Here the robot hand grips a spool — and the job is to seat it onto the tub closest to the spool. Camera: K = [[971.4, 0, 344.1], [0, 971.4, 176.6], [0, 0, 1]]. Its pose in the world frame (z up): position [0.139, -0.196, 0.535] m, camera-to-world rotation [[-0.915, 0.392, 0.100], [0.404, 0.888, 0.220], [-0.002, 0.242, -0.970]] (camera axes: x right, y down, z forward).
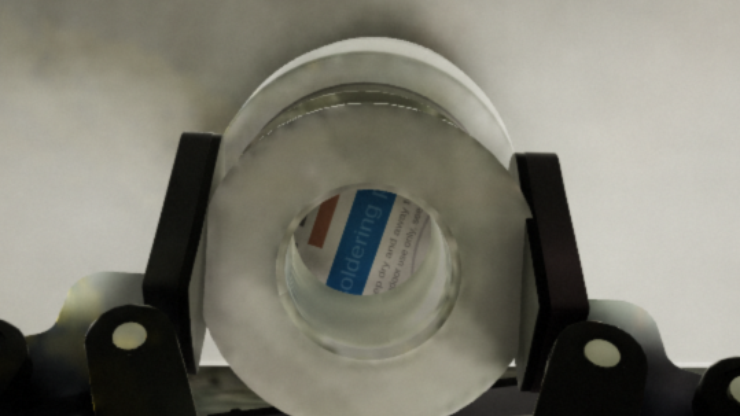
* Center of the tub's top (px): x=363, y=217
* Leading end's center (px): x=362, y=229
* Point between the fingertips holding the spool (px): x=370, y=162
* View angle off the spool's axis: 9°
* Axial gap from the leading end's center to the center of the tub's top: 8 mm
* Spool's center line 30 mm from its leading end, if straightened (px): x=365, y=283

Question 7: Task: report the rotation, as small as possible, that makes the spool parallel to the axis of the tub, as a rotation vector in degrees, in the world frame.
[-7, 3, 0]

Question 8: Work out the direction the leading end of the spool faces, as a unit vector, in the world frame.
[0.06, 0.13, -0.99]

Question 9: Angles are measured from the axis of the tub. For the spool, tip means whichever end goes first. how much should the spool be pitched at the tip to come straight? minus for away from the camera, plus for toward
+8°

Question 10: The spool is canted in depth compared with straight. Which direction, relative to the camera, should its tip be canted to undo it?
Toward the camera
